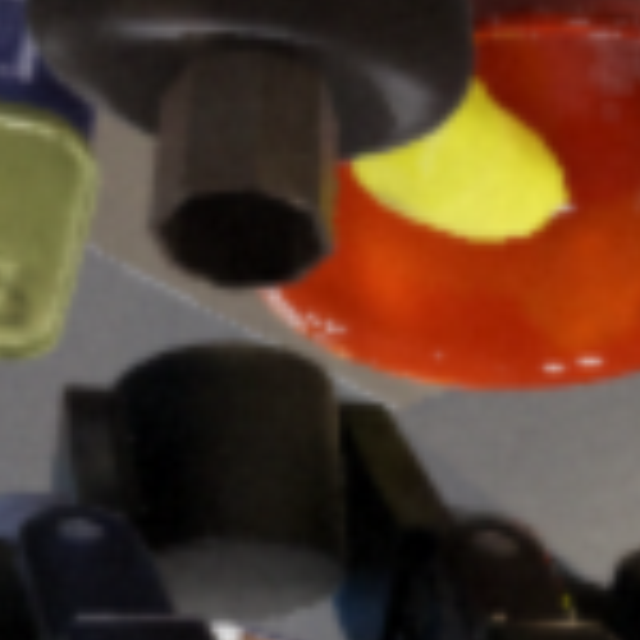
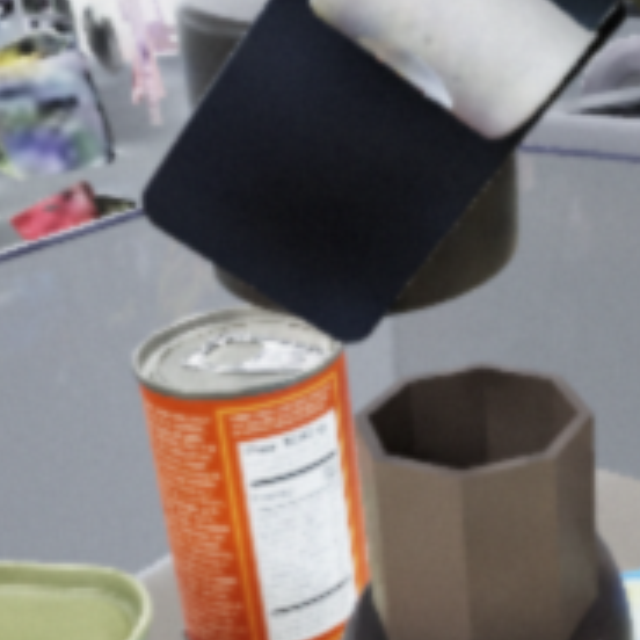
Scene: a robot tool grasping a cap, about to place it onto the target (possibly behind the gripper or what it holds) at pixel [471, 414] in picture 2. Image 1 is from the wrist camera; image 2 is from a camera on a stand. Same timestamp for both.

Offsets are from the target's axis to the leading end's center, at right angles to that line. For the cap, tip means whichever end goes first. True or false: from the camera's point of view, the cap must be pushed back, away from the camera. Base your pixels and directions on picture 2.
False
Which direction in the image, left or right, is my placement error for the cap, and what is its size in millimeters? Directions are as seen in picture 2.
Left, 9.1 mm
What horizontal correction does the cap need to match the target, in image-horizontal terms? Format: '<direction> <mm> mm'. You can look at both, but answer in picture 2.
right 9.1 mm
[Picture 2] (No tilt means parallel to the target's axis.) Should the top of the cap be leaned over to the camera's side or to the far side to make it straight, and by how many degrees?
To the far side, 7 degrees.
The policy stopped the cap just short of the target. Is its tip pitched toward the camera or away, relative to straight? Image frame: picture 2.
Its tip is pitched away from the camera.
